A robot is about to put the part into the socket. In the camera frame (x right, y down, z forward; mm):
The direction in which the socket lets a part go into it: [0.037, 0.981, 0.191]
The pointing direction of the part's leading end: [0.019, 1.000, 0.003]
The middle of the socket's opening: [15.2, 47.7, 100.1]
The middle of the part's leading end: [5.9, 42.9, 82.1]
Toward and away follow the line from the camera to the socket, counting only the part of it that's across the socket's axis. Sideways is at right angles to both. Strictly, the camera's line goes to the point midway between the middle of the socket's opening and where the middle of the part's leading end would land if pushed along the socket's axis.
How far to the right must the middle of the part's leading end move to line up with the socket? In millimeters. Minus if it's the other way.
7.2

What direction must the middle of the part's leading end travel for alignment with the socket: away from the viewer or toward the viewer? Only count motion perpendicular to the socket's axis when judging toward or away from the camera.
Away

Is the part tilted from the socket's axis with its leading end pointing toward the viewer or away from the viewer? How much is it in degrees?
11 deg toward
